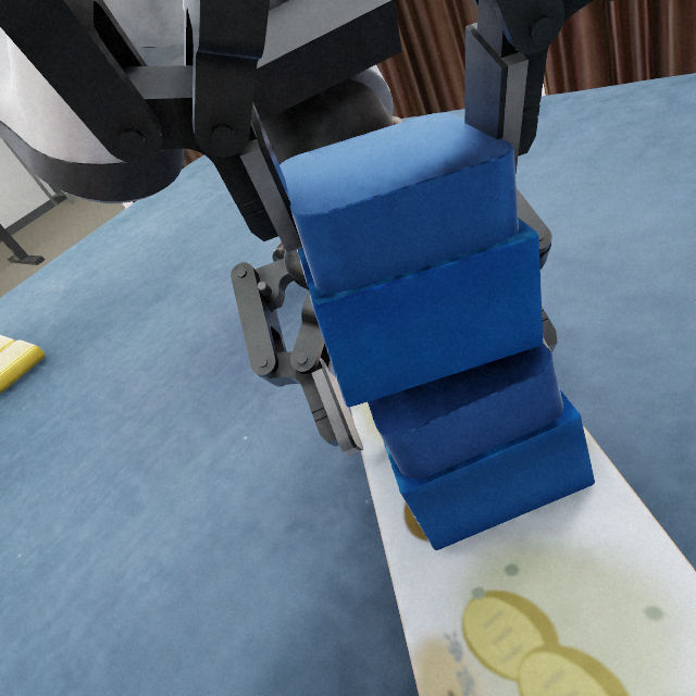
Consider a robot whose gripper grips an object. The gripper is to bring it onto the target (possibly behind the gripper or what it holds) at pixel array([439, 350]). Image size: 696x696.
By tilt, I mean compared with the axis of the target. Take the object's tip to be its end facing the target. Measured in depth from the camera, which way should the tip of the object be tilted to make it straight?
Away from the camera
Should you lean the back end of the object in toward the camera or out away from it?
toward
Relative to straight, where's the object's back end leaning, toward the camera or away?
It's leaning away from the camera.
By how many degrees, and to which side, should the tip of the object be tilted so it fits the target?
9° to the right
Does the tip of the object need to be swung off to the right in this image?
Yes.
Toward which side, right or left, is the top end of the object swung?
right
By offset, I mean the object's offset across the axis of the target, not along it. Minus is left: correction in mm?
4.1 mm
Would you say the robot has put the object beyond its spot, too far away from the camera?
Yes
